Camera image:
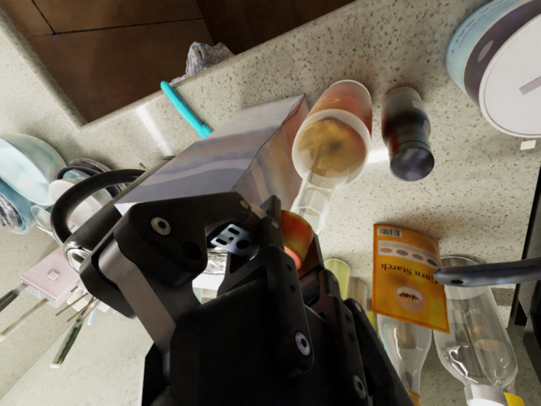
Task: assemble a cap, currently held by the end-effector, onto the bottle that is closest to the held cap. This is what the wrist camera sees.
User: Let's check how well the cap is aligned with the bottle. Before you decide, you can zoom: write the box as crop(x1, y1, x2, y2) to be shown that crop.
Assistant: crop(250, 160, 350, 260)
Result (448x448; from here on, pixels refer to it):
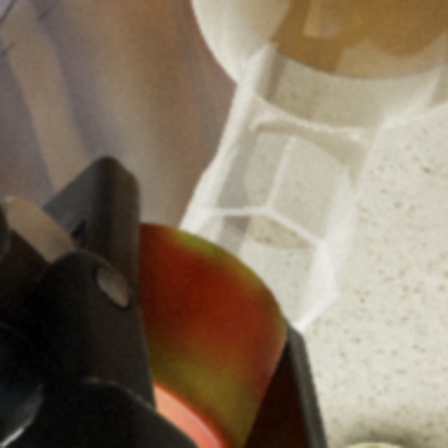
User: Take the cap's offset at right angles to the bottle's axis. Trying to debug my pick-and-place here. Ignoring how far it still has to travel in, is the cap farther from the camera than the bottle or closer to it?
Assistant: Closer
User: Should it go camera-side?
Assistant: No.
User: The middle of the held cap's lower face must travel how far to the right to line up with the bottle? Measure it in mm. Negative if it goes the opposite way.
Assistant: 8.1
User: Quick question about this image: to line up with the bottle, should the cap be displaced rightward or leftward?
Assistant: It should be displaced rightward.
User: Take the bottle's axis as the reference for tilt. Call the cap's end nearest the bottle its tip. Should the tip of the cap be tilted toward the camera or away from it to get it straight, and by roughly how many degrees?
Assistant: Away from the camera, 11°
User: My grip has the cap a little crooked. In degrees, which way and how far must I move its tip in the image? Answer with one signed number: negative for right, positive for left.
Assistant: 5°
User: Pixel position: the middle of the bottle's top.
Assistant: (253, 271)
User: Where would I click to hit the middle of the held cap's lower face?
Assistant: (183, 296)
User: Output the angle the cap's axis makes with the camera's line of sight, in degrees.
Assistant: 57
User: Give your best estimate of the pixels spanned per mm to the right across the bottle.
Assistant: 6.8
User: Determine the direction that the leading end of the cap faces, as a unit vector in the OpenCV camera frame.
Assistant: [0.43, -0.69, 0.58]
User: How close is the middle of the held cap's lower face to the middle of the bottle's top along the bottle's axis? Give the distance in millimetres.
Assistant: 13.2 mm
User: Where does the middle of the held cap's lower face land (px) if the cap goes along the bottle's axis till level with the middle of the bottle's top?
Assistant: (207, 237)
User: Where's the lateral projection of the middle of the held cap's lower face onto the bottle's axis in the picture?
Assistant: (233, 331)
